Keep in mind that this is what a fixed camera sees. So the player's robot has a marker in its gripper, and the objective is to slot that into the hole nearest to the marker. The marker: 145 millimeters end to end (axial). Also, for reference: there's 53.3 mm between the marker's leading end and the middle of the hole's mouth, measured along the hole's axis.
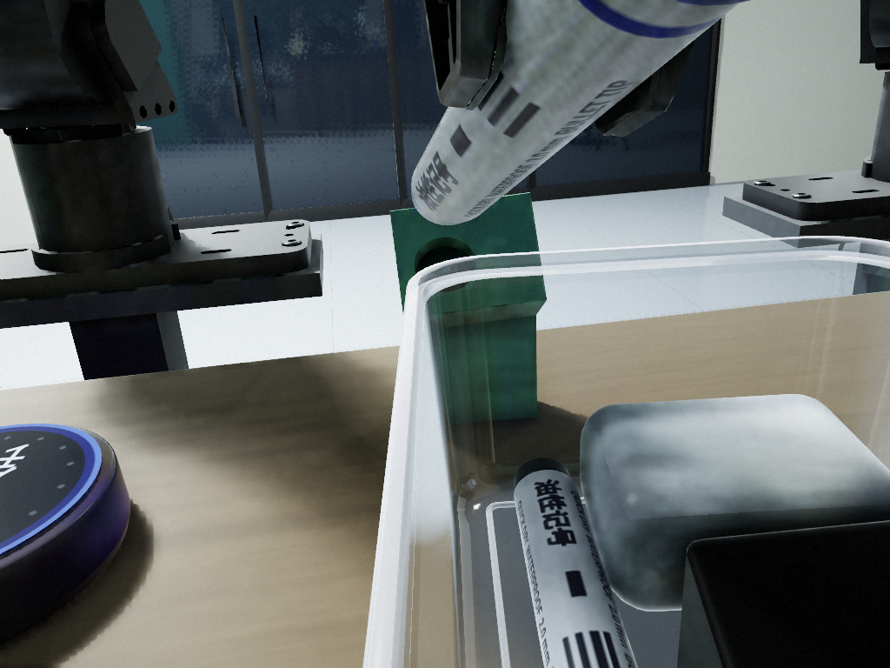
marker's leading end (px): (446, 194)
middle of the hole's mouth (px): (445, 264)
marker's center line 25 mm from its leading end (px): (470, 164)
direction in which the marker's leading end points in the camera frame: [-0.18, 0.03, 0.98]
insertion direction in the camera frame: [0.01, 0.13, 0.99]

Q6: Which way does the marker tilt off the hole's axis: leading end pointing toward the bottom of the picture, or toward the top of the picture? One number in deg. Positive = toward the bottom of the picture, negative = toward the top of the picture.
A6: -6

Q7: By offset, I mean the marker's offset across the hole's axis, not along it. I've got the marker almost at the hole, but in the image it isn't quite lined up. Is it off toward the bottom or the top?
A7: top

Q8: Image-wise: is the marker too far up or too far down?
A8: Too far up
